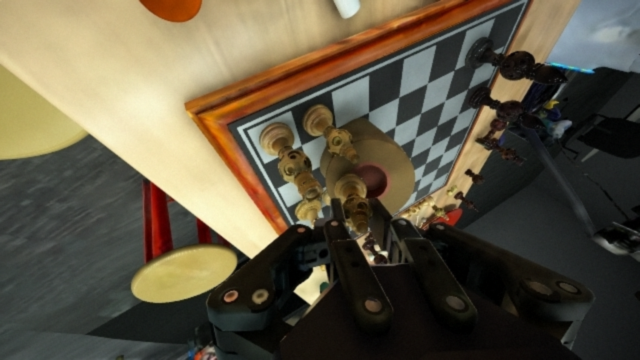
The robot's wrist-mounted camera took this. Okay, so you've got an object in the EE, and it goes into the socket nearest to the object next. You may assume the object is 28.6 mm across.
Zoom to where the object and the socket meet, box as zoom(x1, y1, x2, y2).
zoom(290, 150, 430, 290)
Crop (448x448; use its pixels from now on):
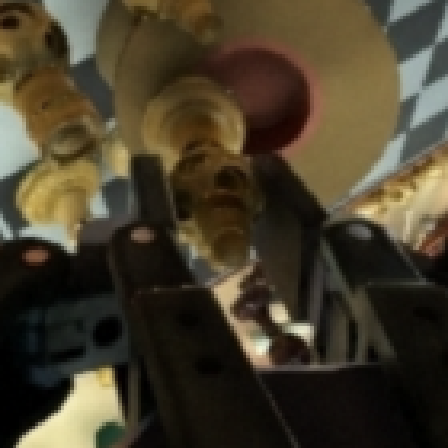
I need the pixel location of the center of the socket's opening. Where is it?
[251, 104]
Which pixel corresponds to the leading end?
[192, 122]
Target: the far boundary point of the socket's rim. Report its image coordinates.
[250, 156]
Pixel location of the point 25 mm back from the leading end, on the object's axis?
[204, 159]
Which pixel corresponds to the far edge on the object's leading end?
[192, 169]
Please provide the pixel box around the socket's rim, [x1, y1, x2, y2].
[192, 48, 311, 156]
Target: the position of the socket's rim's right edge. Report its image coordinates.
[312, 104]
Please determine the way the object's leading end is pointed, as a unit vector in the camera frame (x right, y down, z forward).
[0.01, -0.33, 0.94]
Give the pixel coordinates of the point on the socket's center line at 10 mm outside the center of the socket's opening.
[252, 118]
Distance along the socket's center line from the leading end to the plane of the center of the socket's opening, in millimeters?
9.3 mm
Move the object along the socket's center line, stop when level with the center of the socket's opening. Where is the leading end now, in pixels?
[193, 109]
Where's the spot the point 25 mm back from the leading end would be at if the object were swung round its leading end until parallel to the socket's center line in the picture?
[187, 164]
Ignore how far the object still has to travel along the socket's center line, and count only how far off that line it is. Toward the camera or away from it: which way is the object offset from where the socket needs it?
Away
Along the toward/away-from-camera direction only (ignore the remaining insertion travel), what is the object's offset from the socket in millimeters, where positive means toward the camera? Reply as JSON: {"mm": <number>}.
{"mm": -1.9}
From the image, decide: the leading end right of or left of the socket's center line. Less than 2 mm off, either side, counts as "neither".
left
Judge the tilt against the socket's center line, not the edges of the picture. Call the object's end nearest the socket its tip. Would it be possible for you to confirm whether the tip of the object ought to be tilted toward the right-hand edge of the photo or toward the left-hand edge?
It ought to be tilted toward the right-hand edge.
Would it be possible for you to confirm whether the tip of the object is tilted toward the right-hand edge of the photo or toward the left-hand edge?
It is tilted toward the left-hand edge.
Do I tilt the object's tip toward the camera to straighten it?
Yes.
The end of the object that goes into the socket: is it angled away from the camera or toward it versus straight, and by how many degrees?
Away from the camera, 3°
